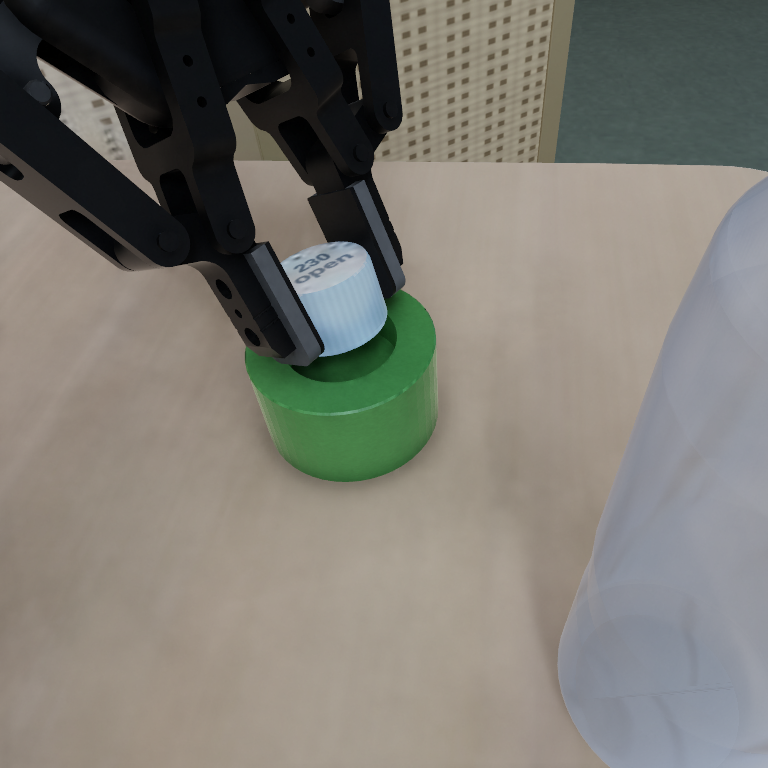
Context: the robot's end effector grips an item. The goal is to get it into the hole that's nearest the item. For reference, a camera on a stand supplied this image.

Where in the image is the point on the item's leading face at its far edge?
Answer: (334, 300)

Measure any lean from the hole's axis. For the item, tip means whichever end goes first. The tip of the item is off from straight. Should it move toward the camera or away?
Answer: away

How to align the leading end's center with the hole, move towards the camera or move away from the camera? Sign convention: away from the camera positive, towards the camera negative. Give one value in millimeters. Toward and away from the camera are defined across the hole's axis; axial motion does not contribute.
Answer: -0.9

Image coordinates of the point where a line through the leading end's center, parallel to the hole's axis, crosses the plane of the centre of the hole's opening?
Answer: (340, 337)

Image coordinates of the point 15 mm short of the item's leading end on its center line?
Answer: (324, 286)

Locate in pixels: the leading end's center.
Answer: (337, 325)

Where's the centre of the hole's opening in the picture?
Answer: (339, 339)

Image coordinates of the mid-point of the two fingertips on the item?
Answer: (334, 306)

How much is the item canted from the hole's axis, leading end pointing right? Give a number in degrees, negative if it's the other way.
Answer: 7

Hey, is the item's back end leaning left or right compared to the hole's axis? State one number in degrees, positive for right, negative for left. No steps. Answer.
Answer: -7

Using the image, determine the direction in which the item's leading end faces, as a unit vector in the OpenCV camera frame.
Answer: [0.24, 0.76, 0.61]

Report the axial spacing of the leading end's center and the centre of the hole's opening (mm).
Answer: 5.3
